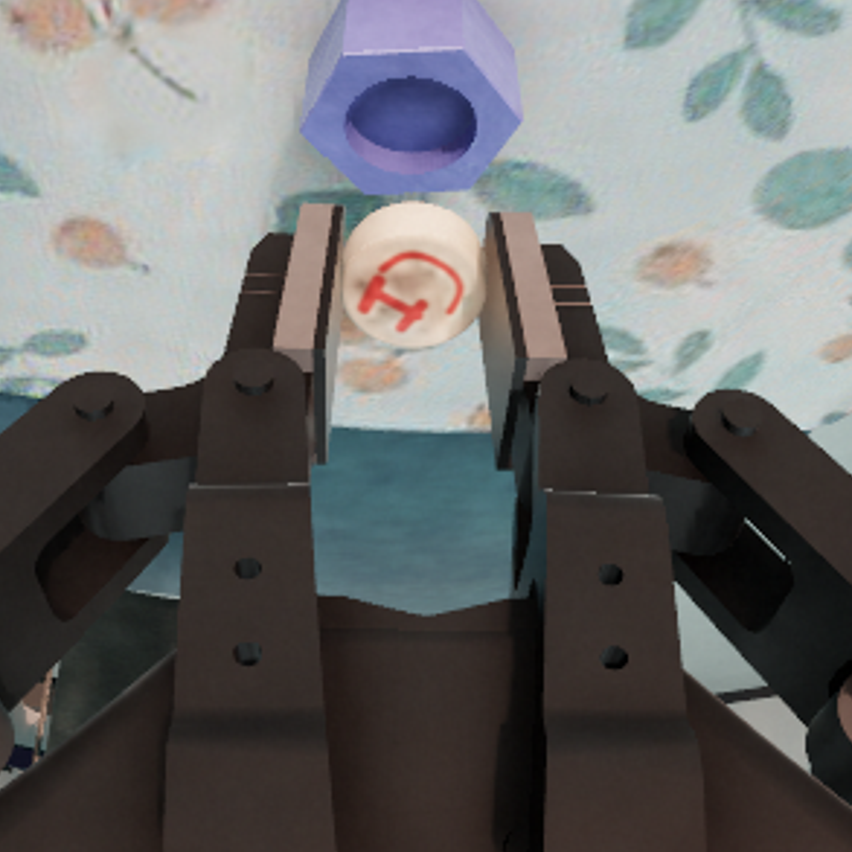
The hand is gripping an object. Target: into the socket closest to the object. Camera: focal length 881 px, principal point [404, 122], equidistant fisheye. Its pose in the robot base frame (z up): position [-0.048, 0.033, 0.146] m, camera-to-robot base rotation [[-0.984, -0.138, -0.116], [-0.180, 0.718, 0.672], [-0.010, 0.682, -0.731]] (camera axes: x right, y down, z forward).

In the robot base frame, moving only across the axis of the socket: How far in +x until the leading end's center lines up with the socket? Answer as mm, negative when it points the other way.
0.6
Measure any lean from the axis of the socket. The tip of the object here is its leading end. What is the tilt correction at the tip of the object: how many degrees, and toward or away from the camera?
18° toward the camera
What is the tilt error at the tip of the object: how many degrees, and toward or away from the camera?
18° away from the camera
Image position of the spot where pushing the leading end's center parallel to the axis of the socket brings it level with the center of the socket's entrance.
[413, 128]
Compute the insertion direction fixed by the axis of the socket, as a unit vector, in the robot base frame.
[0.00, 0.00, -1.00]
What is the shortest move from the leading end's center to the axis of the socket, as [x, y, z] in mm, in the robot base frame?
[0.6, -0.1, 0.0]
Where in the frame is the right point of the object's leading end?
[483, 259]
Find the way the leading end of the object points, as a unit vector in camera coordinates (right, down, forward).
[0.01, -0.43, 0.90]
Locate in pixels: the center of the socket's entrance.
[410, 127]
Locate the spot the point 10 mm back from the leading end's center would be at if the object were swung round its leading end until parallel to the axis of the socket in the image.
[413, 308]
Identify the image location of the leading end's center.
[413, 259]
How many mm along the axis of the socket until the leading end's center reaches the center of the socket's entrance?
31.8 mm
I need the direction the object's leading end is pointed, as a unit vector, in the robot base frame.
[-0.06, 0.30, -0.95]
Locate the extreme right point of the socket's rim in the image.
[477, 128]
